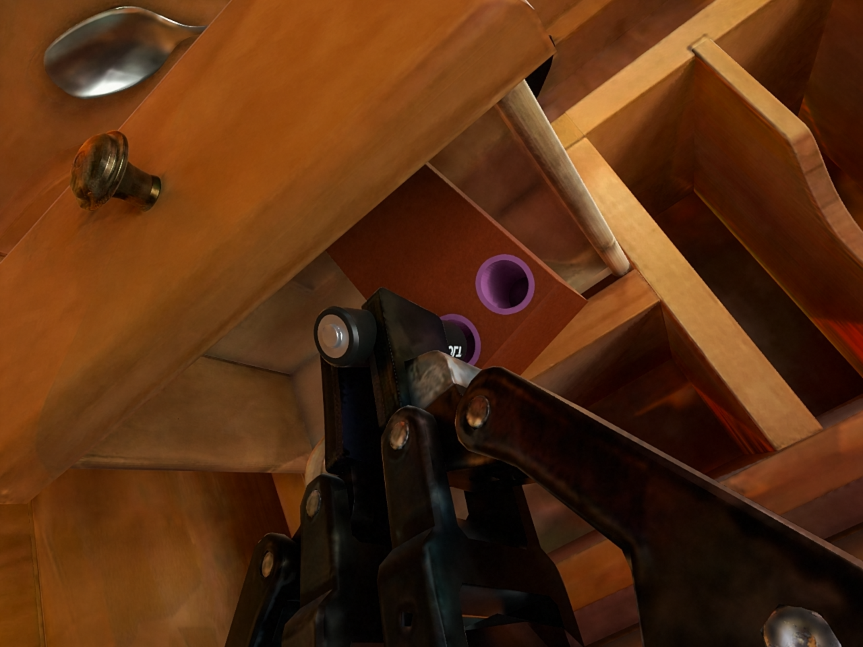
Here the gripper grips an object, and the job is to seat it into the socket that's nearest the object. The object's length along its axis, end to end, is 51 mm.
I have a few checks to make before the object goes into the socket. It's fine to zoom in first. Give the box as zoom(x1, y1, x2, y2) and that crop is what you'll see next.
zoom(330, 210, 550, 430)
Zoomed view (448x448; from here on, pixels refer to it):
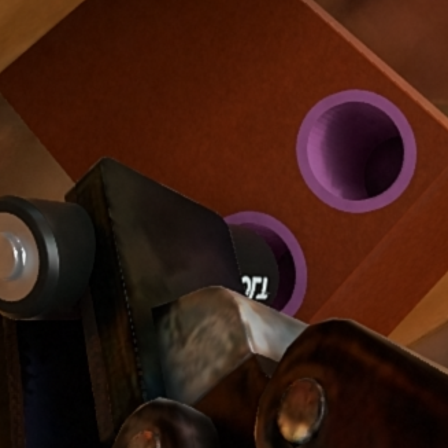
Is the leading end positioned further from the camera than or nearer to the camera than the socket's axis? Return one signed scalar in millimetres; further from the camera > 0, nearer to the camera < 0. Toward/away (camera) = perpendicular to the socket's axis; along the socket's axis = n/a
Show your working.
Leading end at [242, 270], socket at [250, 271]
Gap along the axis ≈ 1.8 mm
Pushed straight in, it lands at [249, 272]
Its miss has a component of 1.3 px further from the camera
Scale that way ≈ 5.83 px/mm
Offset = 1.3 / 5.83 = 0.2 mm
Answer: 0.2
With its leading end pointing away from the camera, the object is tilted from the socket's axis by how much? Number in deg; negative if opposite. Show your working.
If it were straight, the object would be seen about 31° from end-on
It's seen about 33° from end-on
Its back end leans 33 - 31 = 2° further from the camera, so its leading end points nearer to the camera
Answer: -2
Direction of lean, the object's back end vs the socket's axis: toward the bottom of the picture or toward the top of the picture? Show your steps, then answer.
Leading end at [242, 270]
30 mm back along its center line: [111, 265]
If it were straight, that would be at [121, 239]
The difference has a component of 27.7 px toward the bottom of the picture
At about 8.12 px/mm, that's 27.7 / 8.12 = 3.4 mm
Its back end leans asin(3.4 / 30) = 7° that way, so its leading end points toward the top of the picture
Answer: Down
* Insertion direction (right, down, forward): [0.53, 0.16, 0.83]
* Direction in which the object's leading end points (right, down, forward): [0.57, 0.05, 0.82]
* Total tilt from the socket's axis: 7°
